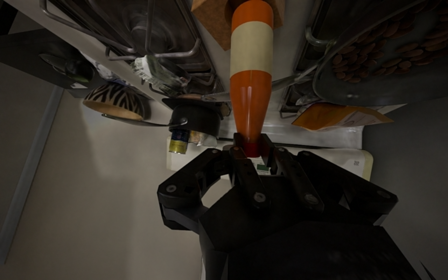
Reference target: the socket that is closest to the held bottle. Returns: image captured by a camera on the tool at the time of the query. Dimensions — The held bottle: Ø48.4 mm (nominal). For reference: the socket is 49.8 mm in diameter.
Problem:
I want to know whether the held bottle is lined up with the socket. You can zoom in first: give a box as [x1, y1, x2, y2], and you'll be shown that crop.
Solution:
[180, 0, 380, 200]
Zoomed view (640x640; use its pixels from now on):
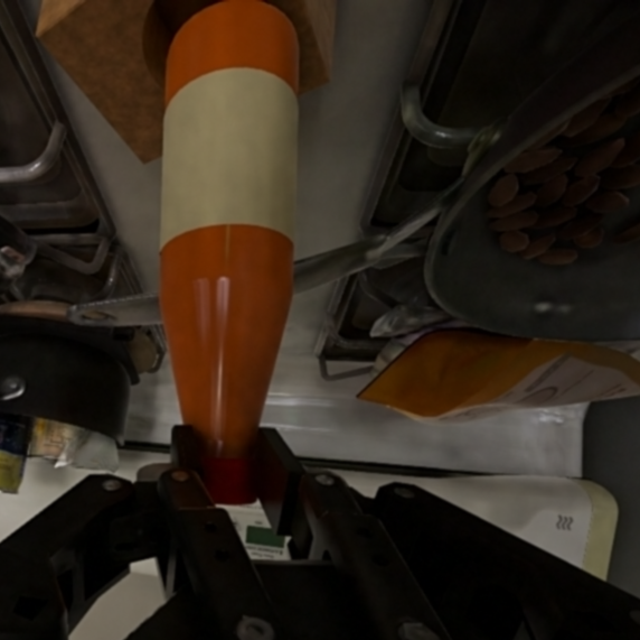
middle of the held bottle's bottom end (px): [231, 55]
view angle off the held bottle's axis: 49.1°
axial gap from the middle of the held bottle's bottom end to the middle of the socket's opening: 4.0 mm
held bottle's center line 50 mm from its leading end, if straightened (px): [216, 174]
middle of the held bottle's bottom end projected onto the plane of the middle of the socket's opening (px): [232, 46]

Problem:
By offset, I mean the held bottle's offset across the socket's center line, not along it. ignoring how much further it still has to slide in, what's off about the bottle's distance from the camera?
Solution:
it's too close

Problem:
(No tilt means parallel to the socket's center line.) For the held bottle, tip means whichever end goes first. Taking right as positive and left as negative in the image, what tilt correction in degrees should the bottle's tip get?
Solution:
5.6°

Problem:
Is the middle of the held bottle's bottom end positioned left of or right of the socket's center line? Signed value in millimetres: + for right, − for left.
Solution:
9.1

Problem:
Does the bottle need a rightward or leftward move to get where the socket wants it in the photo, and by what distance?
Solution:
Leftward, 9.1 mm

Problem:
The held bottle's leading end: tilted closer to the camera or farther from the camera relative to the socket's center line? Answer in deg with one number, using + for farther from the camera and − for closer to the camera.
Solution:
-8.7
